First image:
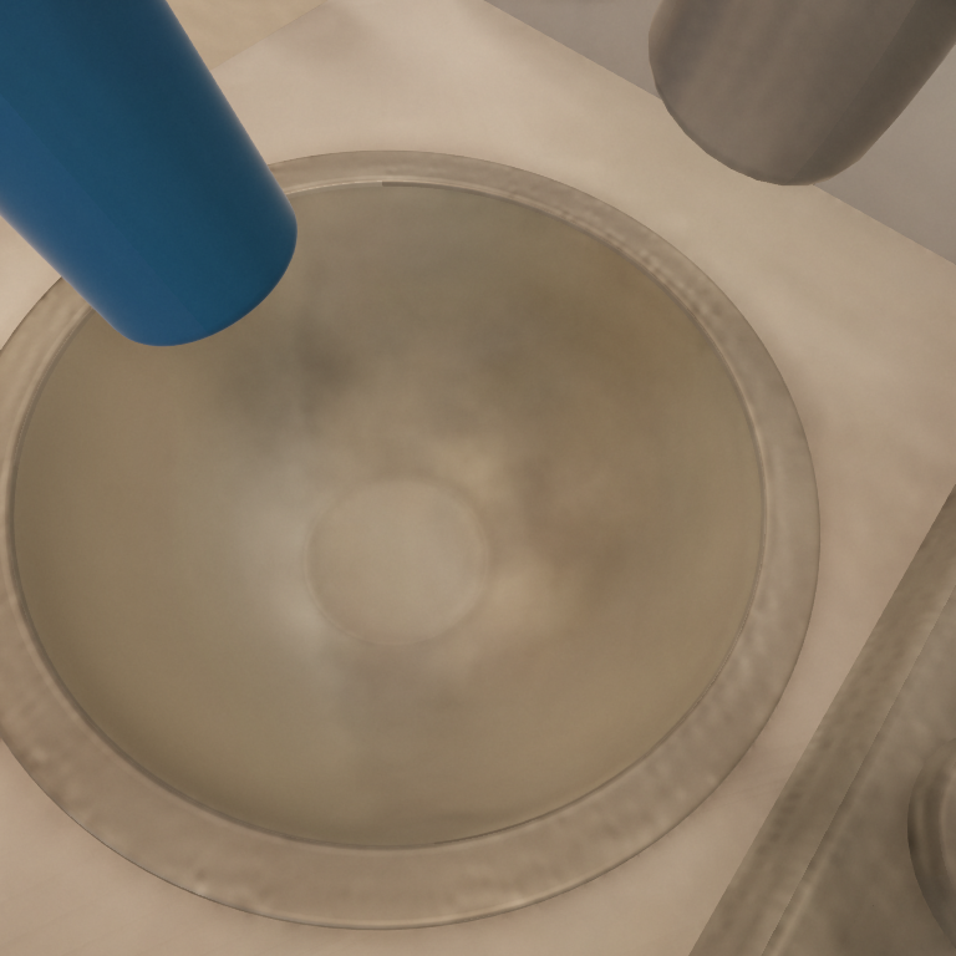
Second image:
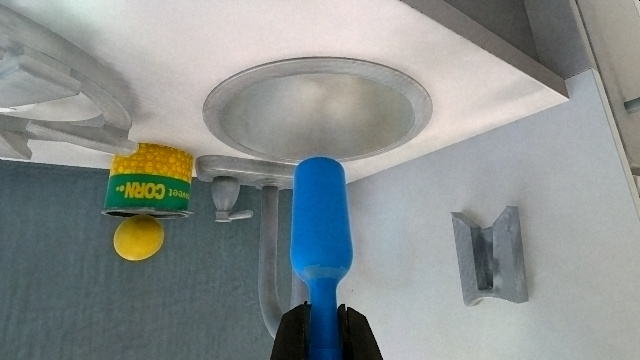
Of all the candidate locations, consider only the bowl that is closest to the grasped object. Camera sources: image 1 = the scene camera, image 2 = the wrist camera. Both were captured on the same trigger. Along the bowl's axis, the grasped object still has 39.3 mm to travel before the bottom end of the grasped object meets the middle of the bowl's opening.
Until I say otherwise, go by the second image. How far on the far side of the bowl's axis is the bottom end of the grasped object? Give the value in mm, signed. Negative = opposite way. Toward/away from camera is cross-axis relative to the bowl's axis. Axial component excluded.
-29
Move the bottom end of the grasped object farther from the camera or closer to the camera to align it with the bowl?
farther
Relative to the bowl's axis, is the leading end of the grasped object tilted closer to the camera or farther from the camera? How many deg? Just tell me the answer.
21.7 degrees farther
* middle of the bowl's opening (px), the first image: (402, 441)
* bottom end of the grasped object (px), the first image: (209, 272)
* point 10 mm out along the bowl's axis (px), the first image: (402, 413)
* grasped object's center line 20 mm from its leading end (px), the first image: (121, 161)
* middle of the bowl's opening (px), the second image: (318, 132)
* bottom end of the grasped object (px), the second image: (319, 171)
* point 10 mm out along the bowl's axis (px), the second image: (318, 144)
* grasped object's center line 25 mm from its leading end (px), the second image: (320, 205)
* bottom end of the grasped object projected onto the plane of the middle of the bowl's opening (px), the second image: (317, 114)
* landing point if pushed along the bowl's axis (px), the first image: (253, 413)
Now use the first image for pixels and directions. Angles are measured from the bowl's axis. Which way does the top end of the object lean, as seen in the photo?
Left
